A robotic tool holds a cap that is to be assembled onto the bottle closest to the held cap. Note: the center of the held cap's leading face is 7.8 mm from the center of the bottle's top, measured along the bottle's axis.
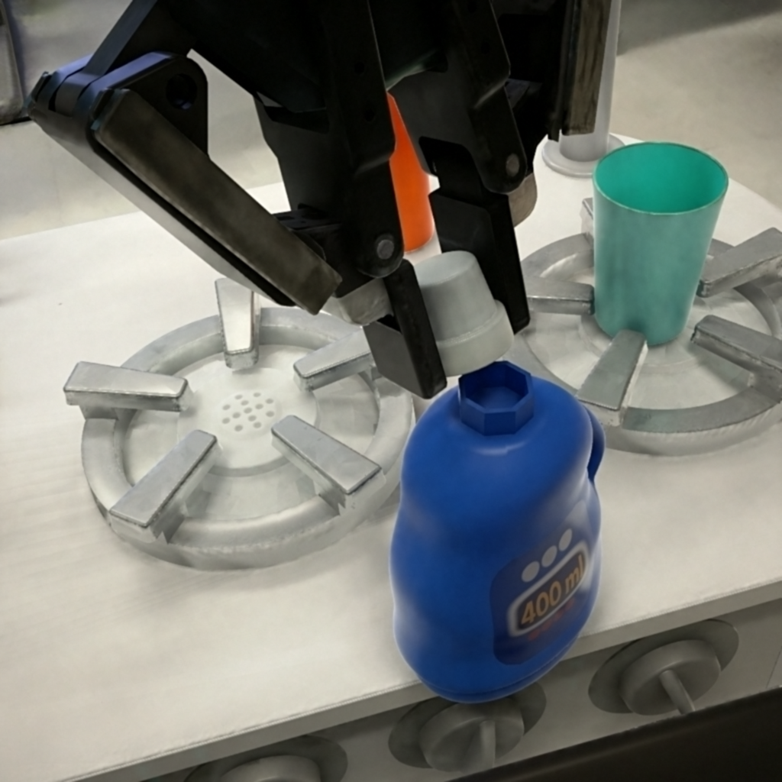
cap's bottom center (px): (466, 352)
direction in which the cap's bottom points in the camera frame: [0.33, 0.84, 0.42]
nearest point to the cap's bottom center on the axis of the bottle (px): (495, 363)
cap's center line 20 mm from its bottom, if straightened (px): (464, 289)
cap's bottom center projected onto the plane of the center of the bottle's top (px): (466, 374)
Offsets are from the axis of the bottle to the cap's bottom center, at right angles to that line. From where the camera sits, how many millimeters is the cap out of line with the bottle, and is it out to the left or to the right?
7 mm, to the left
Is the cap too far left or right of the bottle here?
left
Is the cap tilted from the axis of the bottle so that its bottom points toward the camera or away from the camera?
toward
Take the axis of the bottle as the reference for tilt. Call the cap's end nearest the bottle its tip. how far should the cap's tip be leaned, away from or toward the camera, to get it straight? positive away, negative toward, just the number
+17°
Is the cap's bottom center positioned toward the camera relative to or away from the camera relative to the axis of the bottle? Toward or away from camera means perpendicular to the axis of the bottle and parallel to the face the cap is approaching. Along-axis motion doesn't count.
away
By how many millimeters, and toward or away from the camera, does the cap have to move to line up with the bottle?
4 mm toward the camera.
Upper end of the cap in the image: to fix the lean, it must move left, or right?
right
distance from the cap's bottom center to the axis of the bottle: 8 mm
